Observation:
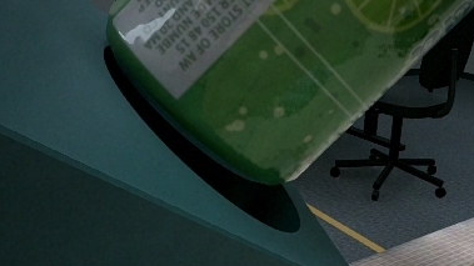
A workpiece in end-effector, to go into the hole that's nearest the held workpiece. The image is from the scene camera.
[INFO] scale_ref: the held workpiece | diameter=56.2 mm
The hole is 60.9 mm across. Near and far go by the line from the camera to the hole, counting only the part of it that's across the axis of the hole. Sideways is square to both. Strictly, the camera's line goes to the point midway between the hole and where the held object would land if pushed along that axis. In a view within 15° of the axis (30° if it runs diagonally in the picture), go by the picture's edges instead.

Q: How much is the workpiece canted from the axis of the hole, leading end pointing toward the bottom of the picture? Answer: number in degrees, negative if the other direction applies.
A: +1.2
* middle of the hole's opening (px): [213, 141]
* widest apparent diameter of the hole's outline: 265 px
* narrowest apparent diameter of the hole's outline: 59 px
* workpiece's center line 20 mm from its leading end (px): [251, 58]
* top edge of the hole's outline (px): [112, 44]
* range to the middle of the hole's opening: 14.3 cm
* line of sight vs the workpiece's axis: 77.5°
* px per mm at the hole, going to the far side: 0.9
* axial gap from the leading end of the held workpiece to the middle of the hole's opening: 0.0011 m
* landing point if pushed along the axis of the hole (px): [191, 118]
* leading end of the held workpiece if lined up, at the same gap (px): [217, 138]
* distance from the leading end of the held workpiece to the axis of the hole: 0.0077 m
